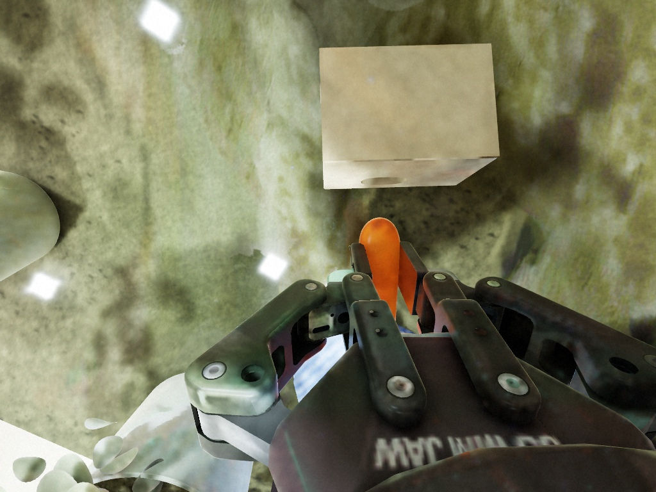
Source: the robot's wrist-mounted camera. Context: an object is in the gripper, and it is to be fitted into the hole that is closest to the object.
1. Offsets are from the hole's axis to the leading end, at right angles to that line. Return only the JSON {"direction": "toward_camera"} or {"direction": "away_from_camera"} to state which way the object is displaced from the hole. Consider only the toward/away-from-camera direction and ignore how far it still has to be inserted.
{"direction": "away_from_camera"}

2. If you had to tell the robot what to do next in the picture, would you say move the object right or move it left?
I'd say move it right.

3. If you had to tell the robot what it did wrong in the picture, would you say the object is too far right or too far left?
I'd say it's too far left.

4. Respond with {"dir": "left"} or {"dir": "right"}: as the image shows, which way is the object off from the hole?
{"dir": "left"}

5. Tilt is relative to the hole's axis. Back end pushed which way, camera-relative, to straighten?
Toward the camera.

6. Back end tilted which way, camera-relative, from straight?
Away from the camera.

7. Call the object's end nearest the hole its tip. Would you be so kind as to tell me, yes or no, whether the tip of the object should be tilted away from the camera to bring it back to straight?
Yes
